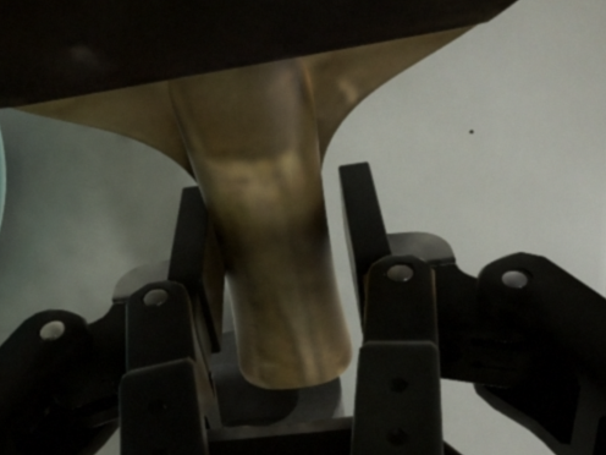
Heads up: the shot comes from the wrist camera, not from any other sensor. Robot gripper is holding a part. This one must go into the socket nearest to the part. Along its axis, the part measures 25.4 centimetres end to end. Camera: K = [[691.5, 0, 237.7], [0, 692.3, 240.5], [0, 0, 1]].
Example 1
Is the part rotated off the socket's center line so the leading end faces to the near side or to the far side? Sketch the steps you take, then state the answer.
Leading end at (295, 351)
50 mm back along its center line: (271, 234)
If it were straight, that would be at (269, 206)
The difference has a component of 23.1 px to the near side
At about 2.13 px/mm, that's 23.1 / 2.13 = 10.8 mm
Its rear end leans asin(10.8 / 50) = 12° that way, so its leading end points to the far side
Answer: Far side

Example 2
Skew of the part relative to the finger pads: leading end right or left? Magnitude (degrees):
0°

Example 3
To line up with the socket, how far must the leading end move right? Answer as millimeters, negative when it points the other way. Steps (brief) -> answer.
Leading end at (295, 351), socket at (241, 392)
Gap along the axis ≈ 13.1 mm
Pushed straight in, it lands at (301, 383)
Its miss has a component of 60.0 px right
Scale that way ≈ 3.28 px/mm
Offset = 60.0 / 3.28 = 18.3 mm
Answer: -18.3
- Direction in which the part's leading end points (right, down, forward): [0.17, 0.68, 0.71]
